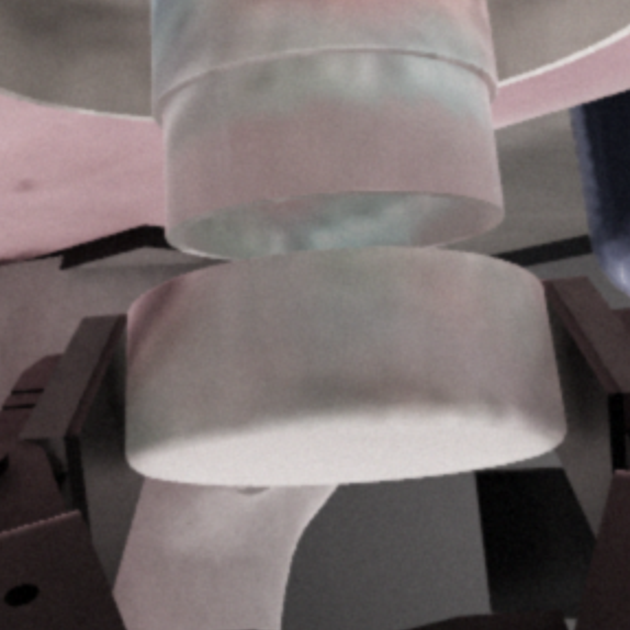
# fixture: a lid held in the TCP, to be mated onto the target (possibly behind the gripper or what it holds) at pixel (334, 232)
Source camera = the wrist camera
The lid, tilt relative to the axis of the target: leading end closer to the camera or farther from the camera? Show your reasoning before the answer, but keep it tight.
If it were straight, the lid would be seen about 83° from end-on
It's seen about 76° from end-on
Its back end leans 83 - 76 = 7° closer to the camera, so its leading end points farther from the camera
Answer: farther
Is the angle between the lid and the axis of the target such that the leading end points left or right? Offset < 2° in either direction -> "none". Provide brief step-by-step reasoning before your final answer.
Leading end at (334, 309)
10 mm back along its center line: (340, 385)
If it were straight, that would be at (340, 387)
The difference has a component of 0.0 px left
At about 7.61 px/mm, that's 0.0 / 7.61 = 0.0 mm
Its back end leans asin(0.0 / 10) = 0° that way
Answer: none
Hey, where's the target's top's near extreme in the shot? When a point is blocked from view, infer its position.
(331, 194)
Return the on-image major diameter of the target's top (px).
336
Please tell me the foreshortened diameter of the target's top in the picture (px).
66
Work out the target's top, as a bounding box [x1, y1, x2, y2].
[168, 192, 504, 263]
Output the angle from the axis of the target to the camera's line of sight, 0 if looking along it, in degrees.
79
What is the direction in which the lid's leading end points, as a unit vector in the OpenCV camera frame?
[-0.05, -0.88, 0.48]
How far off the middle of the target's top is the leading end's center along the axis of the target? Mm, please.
9.6 mm
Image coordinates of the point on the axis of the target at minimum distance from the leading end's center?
(340, 305)
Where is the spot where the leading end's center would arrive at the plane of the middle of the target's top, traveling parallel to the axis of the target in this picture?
(329, 238)
